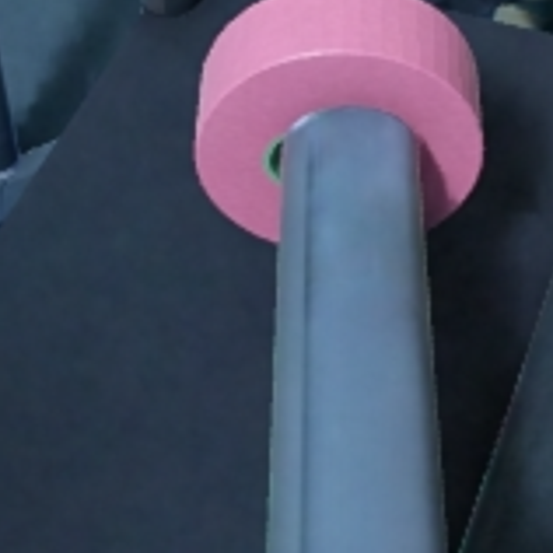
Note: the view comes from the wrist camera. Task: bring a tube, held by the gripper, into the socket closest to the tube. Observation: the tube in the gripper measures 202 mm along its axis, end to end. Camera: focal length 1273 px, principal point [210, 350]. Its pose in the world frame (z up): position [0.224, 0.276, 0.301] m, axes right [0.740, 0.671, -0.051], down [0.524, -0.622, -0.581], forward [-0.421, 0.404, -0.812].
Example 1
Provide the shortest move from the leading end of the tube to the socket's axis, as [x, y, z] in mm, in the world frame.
[-2.1, -1.7, -10.5]
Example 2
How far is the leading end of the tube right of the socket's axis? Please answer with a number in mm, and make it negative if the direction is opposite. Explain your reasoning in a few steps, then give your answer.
Leading end at [349, 145], socket at [337, 161]
Gap along the axis ≈ 4.5 mm
Pushed straight in, it lands at [349, 132]
Its miss has a component of 11.9 px right
Scale that way ≈ 3.96 px/mm
Offset = 11.9 / 3.96 = 3.0 mm
Answer: 3.0
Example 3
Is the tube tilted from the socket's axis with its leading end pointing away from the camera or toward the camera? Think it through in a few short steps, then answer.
If it were straight, the tube would be seen about 45° from end-on
It's seen about 37° from end-on
Its back end leans 45 - 37 = 8° toward the camera, so its leading end points away from the camera
Answer: Away
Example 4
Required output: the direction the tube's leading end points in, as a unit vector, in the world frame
[-0.62, 0.77, -0.15]
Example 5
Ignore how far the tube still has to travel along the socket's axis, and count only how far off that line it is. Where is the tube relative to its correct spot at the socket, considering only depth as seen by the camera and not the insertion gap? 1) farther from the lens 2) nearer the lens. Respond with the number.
2
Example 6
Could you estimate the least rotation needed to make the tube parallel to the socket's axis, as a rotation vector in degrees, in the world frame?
[7, 5, 0]
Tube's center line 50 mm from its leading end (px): [351, 282]
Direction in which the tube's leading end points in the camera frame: [0.07, -0.72, 0.69]
